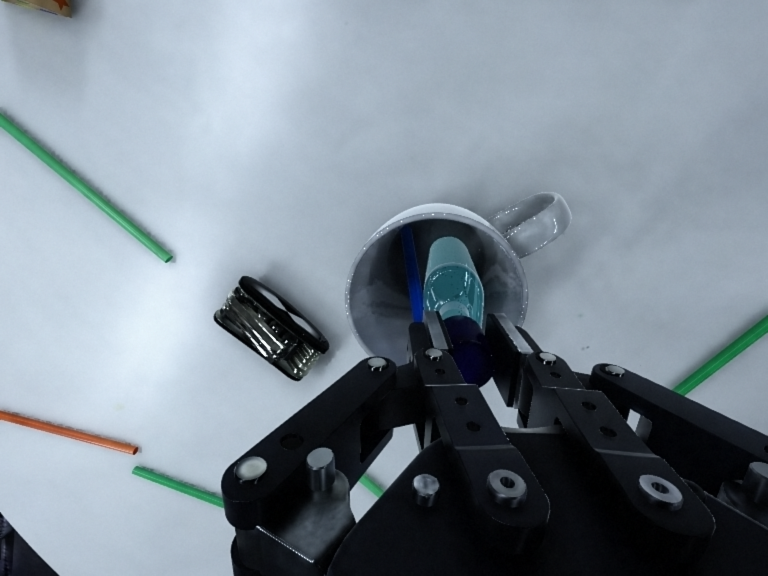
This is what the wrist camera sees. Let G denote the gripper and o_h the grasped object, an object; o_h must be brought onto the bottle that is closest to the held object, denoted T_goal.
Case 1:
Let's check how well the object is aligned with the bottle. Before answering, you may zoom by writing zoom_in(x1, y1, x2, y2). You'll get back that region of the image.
zoom_in(400, 280, 530, 410)
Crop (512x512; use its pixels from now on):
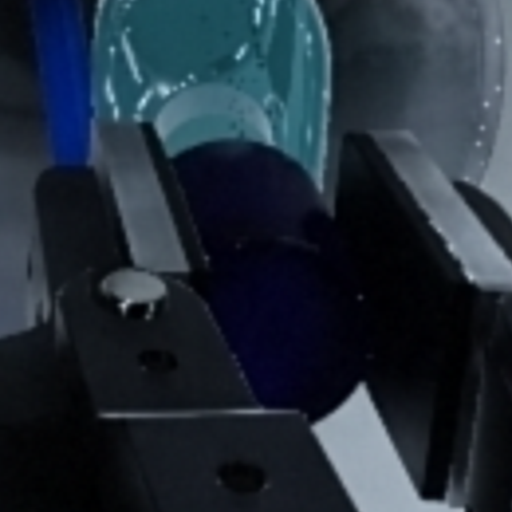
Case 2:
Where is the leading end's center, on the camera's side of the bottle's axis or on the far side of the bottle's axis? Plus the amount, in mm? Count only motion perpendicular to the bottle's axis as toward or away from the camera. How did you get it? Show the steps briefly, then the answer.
Leading end at (228, 224), bottle at (212, 140)
Gap along the axis ≈ 19.3 mm
Pushed straight on, it lands at (221, 159)
Its miss has a component of 19.7 px away from the camera
Scale that way ≈ 7.15 px/mm
Offset = 19.7 / 7.15 = 2.8 mm
=> Far side, 2.8 mm
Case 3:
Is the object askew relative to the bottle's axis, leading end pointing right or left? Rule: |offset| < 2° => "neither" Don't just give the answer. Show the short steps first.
Leading end at (228, 224)
20 mm back along its center line: (252, 312)
If it were straight, that would be at (236, 307)
The difference has a component of 14.9 px right
At about 9.71 px/mm, that's 14.9 / 9.71 = 1.5 mm
Its tail end leans asin(1.5 / 20) = 4° that way, so its leading end points left
=> Left
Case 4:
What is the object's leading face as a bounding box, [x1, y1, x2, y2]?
[132, 137, 324, 308]
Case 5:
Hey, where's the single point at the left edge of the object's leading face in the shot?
(132, 234)
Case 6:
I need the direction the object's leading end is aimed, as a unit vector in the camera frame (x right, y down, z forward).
[0.06, -0.34, 0.94]
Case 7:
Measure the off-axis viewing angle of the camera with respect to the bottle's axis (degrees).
22°
